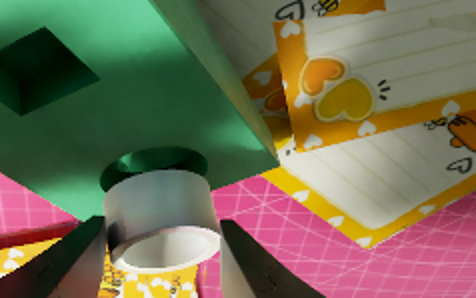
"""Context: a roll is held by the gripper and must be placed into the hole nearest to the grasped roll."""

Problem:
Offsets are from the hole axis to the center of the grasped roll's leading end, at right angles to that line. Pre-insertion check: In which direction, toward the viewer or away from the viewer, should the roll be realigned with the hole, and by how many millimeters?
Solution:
Toward the viewer, 3.4 mm
